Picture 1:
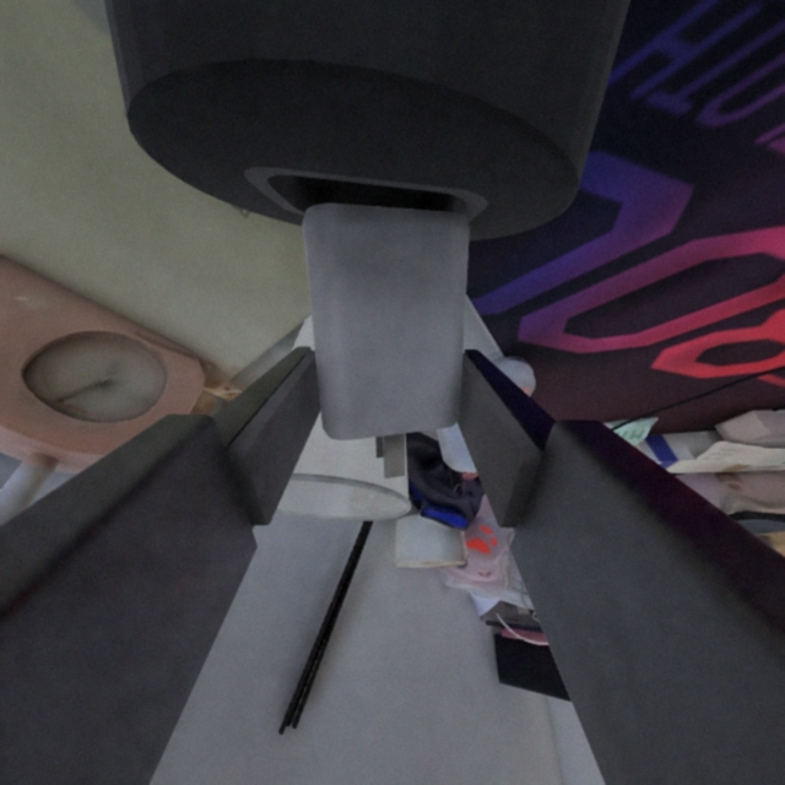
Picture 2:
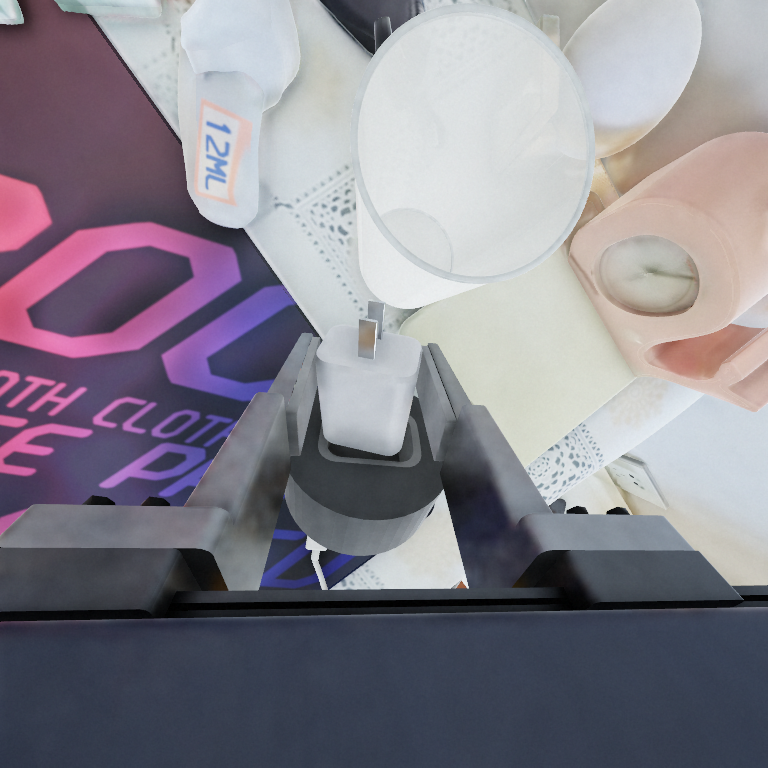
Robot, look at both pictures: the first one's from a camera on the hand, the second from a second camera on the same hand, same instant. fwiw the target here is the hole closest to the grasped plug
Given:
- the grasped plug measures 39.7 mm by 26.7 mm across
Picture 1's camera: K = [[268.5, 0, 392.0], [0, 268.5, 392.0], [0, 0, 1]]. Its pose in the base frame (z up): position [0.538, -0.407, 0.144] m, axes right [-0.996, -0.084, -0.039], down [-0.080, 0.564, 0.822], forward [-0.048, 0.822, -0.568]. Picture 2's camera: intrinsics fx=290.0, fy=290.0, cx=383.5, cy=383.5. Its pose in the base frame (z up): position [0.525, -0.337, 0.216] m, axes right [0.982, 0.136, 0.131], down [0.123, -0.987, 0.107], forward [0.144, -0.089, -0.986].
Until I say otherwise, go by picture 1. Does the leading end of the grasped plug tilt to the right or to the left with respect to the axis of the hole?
left
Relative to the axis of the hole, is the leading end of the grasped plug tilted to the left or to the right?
left
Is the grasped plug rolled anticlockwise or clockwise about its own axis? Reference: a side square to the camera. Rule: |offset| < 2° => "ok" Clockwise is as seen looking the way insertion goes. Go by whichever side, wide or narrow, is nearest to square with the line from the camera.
clockwise
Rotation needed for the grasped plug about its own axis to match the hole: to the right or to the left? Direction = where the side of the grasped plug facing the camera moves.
left
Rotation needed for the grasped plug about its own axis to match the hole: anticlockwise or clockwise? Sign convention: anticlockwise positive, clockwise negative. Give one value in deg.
13
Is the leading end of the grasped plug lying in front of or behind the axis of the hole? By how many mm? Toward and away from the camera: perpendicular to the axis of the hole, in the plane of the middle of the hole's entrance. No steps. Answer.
in front, 1 mm
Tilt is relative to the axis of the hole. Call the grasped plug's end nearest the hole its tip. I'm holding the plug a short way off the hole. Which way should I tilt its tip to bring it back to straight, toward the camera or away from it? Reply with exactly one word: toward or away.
toward
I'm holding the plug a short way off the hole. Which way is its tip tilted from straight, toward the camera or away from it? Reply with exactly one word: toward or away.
away
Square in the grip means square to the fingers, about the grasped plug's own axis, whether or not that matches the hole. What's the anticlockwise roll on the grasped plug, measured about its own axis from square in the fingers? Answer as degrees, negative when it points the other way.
-14
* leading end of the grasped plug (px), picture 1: (383, 222)
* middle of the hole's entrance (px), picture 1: (371, 207)
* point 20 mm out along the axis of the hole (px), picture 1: (366, 291)
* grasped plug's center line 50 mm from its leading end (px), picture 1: (388, 407)
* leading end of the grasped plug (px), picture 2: (365, 430)
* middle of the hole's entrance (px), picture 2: (371, 434)
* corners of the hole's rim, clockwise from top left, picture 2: (331, 408), (409, 416), (415, 463), (324, 455)
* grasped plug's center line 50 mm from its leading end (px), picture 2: (370, 355)
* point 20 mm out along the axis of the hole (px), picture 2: (377, 407)
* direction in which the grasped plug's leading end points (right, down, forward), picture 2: [-0.08, 0.70, 0.71]
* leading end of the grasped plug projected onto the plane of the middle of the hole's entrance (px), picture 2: (364, 434)
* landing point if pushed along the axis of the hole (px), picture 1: (384, 208)
